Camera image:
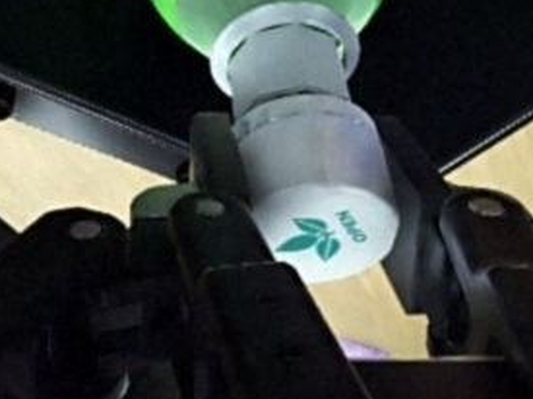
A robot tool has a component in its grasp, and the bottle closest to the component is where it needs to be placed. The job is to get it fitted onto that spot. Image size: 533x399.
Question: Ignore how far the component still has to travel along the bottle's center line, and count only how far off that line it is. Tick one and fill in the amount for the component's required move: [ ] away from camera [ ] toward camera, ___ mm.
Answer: Away from camera, 2.9 mm
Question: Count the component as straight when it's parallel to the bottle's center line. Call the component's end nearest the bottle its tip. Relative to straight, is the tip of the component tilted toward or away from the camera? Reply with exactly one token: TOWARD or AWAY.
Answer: AWAY
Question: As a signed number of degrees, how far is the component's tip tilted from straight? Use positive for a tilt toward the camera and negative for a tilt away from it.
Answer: -2°
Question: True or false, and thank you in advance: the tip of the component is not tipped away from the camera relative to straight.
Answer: False
